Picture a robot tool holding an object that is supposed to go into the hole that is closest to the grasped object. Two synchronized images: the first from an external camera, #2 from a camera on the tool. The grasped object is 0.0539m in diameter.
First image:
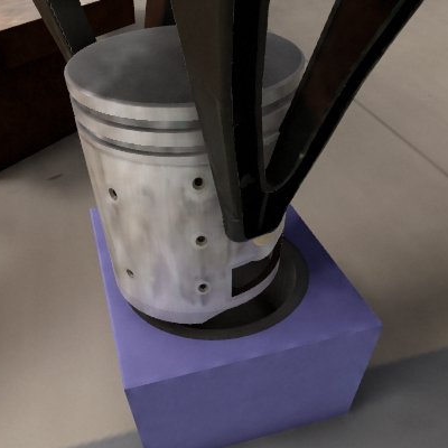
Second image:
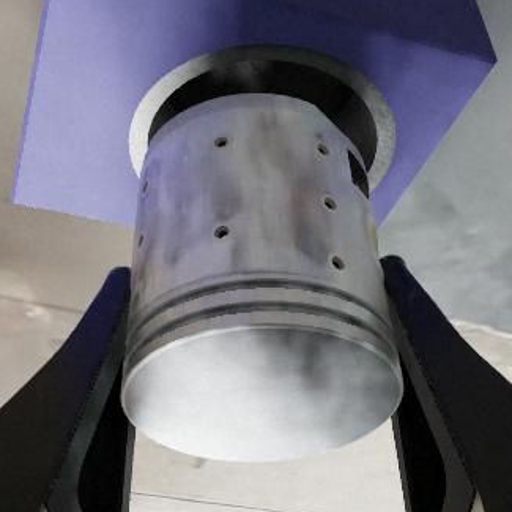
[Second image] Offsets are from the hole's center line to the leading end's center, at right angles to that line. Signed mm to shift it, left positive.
-3 mm
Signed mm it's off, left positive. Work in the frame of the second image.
3 mm
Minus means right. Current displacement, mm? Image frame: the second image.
3 mm
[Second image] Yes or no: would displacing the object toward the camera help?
Yes
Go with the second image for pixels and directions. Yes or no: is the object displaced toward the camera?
No
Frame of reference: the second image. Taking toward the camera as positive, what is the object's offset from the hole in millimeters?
-6 mm
